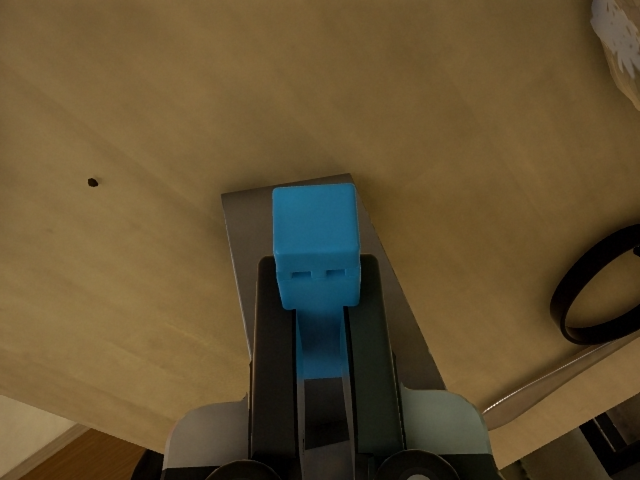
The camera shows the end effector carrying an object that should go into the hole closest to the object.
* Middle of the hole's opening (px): (328, 409)
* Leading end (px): (325, 354)
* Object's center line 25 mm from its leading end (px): (322, 313)
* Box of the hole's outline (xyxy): [282, 370, 377, 452]
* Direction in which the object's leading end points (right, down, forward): [0.02, 0.47, 0.88]
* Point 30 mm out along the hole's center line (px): (325, 319)
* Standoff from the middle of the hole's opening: 3.3 mm
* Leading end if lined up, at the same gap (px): (328, 400)
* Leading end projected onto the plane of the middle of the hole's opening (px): (325, 363)
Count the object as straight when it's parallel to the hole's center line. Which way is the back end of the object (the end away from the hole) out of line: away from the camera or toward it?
Toward it
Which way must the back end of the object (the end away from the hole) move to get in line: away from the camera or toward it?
Away from the camera
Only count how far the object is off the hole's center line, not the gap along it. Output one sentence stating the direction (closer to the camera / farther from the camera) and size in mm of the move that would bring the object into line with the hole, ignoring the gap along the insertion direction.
Move it 11.9 mm closer to the camera.
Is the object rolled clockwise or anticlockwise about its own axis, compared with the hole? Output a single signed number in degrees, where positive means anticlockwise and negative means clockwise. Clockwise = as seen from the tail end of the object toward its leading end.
-10
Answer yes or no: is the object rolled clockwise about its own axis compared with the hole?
Yes
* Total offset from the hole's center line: 11.9 mm
